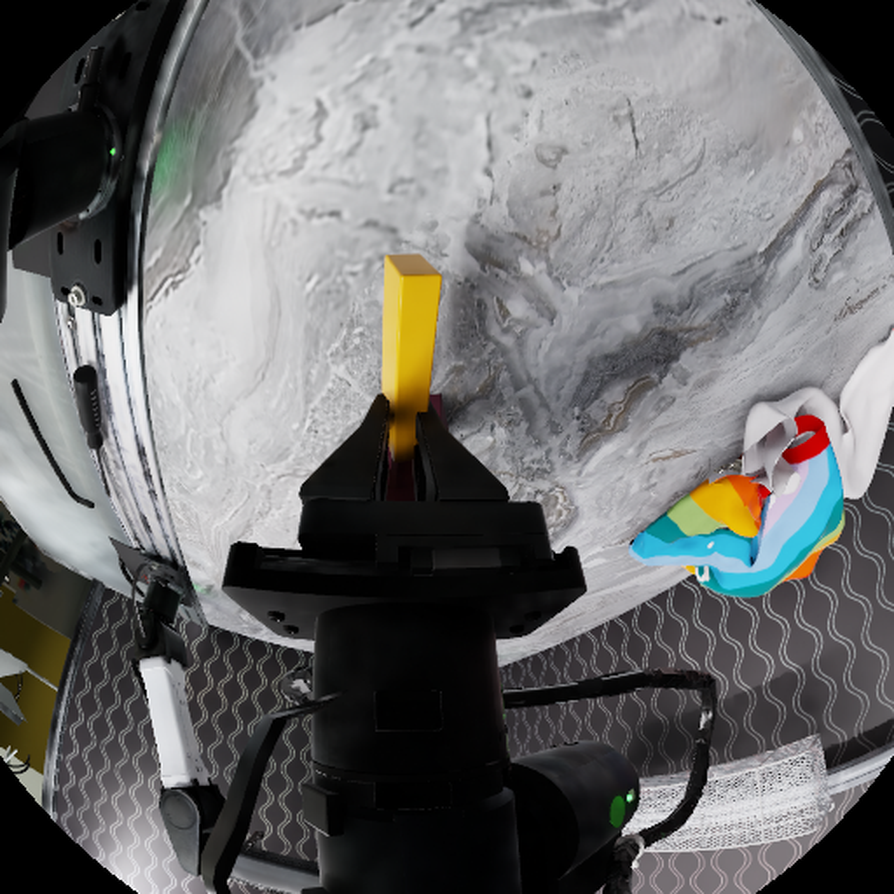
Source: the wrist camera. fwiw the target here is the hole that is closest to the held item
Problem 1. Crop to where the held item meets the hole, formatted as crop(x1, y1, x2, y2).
crop(210, 180, 510, 480)
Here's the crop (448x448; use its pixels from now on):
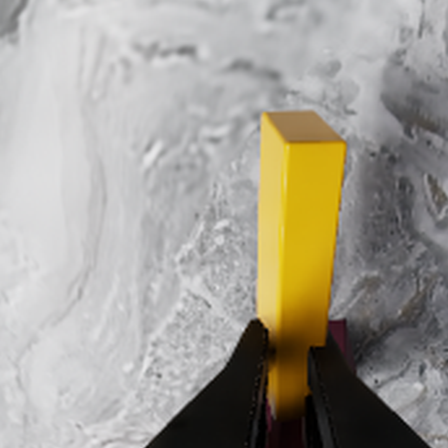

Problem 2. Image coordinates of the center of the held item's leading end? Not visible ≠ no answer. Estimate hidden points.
(287,390)

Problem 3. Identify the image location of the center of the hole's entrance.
(296,423)

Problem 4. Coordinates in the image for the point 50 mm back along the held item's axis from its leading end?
(293,259)

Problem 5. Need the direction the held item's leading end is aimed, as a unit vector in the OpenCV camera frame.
[-0.11, 0.71, 0.70]

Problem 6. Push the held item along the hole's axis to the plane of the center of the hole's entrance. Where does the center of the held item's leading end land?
(297,421)

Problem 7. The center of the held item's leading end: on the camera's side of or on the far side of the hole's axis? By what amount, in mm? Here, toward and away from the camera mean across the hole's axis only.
0 mm

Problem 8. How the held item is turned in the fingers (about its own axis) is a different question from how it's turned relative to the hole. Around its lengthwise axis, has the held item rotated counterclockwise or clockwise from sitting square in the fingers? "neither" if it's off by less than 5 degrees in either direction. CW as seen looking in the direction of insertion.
counterclockwise

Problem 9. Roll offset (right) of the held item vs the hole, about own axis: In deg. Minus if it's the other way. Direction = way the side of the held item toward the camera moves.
+18.2

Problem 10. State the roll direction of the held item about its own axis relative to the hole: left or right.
right

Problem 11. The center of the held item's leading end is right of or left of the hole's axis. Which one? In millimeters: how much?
0 mm

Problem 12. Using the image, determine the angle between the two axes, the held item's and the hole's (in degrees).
15.5 degrees
